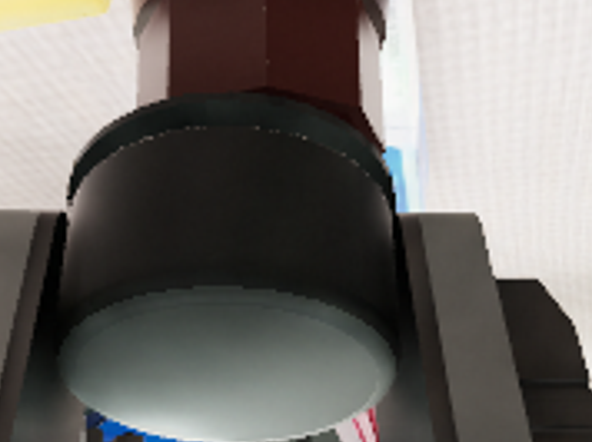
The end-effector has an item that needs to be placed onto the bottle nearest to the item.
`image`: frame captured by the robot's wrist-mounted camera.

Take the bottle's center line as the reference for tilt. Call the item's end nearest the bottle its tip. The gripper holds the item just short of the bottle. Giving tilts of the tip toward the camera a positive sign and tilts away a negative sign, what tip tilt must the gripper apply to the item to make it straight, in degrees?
+13°
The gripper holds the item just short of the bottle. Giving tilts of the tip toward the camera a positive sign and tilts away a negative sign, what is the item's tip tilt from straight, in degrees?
-13°
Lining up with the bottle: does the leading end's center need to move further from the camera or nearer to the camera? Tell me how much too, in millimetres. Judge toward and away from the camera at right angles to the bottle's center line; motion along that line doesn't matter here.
further, 2 mm
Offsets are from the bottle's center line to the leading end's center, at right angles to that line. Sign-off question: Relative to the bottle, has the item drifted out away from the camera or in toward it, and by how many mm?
In toward the camera, 2 mm
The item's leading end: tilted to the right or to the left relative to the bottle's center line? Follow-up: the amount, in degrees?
right, 1 deg
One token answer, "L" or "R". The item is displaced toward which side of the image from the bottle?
L
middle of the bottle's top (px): [260, 151]
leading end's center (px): [232, 206]
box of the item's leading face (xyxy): [68, 91, 395, 292]
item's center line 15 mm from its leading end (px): [228, 350]
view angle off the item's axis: 53 deg
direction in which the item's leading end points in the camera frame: [0.01, -0.86, 0.51]
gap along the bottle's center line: 7 mm
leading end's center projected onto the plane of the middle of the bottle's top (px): [232, 142]
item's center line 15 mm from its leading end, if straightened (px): [232, 365]
